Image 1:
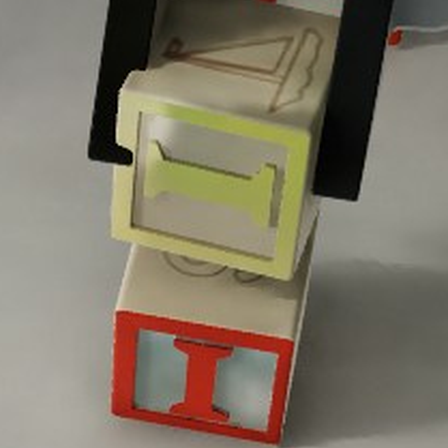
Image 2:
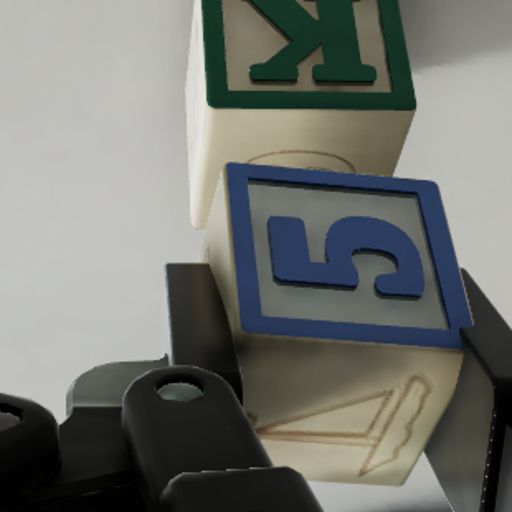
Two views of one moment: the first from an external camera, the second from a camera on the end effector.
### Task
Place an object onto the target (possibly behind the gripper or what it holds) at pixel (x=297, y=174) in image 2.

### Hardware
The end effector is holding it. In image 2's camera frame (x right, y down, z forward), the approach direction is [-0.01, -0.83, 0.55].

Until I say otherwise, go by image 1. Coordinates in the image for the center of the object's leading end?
[224, 201]

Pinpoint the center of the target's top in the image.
[220, 254]

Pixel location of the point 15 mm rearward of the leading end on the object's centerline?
[233, 128]

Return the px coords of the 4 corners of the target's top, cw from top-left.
[149, 171], [322, 200], [296, 342], [113, 310]

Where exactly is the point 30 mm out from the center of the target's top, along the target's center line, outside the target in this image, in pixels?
[232, 129]

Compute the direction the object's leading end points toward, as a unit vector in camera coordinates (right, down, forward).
[-0.04, 0.76, 0.65]

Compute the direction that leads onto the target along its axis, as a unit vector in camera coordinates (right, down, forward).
[-0.01, 0.65, 0.76]

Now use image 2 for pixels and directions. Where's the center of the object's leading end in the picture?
[304, 245]

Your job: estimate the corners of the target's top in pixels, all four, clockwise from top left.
[205, 106], [420, 109], [376, 232], [190, 231]

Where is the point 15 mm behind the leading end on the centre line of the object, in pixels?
[315, 328]

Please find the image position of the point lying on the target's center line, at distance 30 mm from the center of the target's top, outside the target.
[316, 354]

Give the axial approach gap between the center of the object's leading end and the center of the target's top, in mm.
12.8

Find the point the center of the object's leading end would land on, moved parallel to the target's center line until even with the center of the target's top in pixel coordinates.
[296, 173]

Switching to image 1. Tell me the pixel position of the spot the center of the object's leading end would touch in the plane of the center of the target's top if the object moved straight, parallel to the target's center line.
[219, 252]

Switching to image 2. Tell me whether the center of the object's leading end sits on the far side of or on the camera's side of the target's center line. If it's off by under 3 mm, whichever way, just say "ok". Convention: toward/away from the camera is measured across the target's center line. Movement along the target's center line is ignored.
ok

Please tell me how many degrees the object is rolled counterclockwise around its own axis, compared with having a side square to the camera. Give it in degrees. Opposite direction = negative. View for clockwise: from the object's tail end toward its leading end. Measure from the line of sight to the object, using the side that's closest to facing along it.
-19

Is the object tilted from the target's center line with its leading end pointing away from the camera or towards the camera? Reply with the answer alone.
Away

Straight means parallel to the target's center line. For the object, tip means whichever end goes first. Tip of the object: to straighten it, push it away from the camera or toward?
Toward

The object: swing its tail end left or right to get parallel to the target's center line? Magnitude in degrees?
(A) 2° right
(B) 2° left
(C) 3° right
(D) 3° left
B

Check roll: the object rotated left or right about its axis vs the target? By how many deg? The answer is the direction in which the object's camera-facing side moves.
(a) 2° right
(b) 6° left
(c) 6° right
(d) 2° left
c

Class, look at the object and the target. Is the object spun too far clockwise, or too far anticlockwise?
clockwise

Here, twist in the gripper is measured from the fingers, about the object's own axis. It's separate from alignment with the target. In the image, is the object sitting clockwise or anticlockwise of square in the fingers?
clockwise

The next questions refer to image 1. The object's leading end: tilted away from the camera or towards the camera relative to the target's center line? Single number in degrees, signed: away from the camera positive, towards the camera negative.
-9

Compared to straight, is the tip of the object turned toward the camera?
Yes
